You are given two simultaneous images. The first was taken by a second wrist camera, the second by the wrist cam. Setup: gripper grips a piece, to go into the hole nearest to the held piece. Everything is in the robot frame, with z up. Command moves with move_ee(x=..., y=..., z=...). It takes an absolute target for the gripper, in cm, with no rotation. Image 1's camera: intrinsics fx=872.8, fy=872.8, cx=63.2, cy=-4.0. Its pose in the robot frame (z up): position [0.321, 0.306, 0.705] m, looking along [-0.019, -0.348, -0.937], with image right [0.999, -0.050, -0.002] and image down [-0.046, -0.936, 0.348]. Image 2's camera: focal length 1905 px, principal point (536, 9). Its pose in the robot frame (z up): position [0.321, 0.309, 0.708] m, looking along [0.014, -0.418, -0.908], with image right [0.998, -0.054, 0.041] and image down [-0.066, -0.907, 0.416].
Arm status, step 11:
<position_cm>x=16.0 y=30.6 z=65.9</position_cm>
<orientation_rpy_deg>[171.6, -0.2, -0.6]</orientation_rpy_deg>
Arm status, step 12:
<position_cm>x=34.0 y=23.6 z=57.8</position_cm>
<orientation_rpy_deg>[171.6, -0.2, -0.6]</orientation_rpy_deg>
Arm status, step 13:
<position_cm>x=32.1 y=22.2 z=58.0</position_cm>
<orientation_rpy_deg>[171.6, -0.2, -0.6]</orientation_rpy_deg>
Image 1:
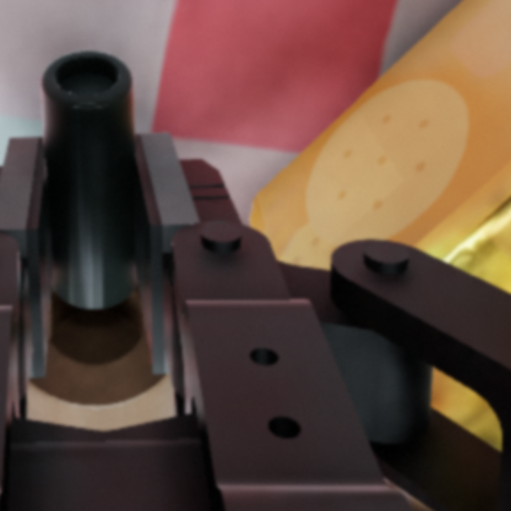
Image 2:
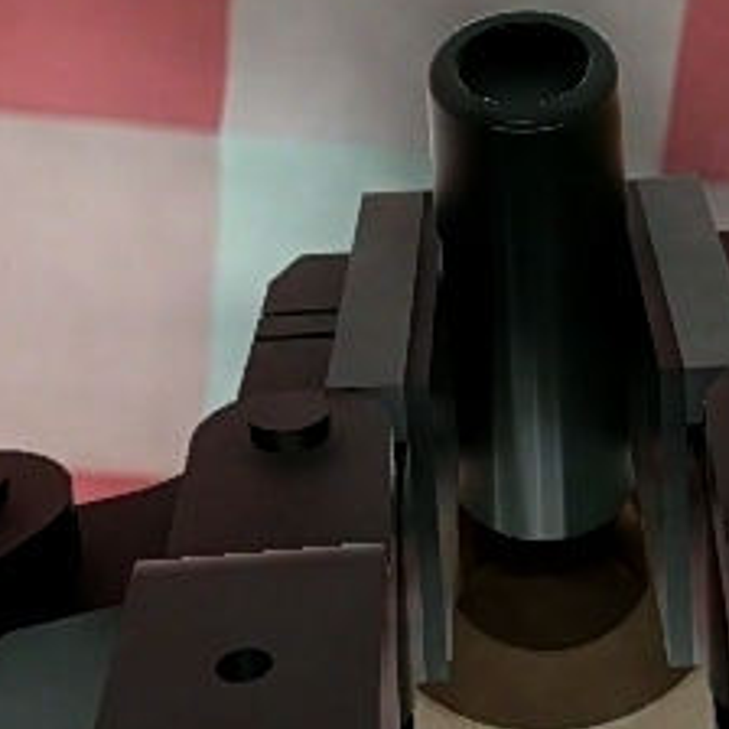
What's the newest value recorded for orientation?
[171.6, -0.2, -0.6]

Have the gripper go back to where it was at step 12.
move_ee(x=34.0, y=23.6, z=57.8)
